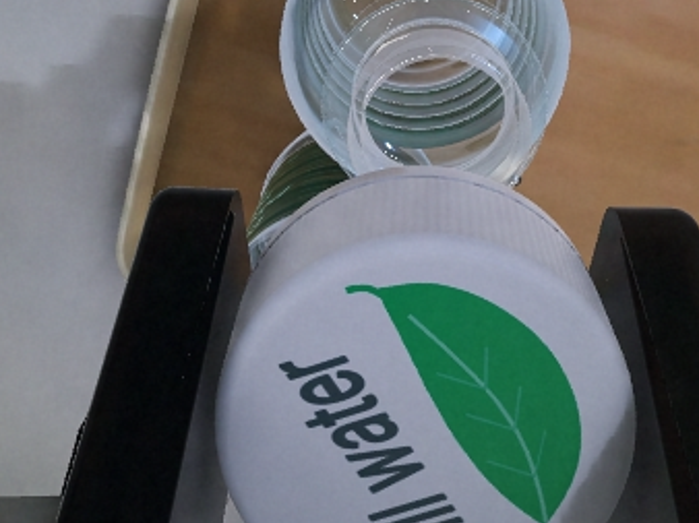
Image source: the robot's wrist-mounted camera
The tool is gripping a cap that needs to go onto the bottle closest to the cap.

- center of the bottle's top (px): (439, 136)
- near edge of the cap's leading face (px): (399, 165)
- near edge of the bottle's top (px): (429, 45)
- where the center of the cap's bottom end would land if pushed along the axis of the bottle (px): (410, 181)
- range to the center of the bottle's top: 12.0 cm
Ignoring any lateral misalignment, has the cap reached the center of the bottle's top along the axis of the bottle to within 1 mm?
no
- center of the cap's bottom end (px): (419, 337)
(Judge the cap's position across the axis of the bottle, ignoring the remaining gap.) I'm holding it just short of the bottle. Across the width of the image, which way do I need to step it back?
To the right.
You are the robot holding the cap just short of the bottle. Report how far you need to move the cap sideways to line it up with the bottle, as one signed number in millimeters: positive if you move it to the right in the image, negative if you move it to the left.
+5 mm
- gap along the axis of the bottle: 4.2 cm
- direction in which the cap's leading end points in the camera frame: [0.02, -0.18, 0.98]
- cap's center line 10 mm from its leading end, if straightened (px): (422, 401)
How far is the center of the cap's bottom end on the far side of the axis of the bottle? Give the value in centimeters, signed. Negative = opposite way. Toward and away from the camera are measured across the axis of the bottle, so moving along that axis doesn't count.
0.6
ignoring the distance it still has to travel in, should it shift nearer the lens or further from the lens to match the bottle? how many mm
nearer the lens, 6 mm
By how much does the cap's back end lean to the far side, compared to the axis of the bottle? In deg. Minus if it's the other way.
-1
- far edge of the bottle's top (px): (448, 224)
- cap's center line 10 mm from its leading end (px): (422, 399)
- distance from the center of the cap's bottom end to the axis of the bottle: 0.8 cm
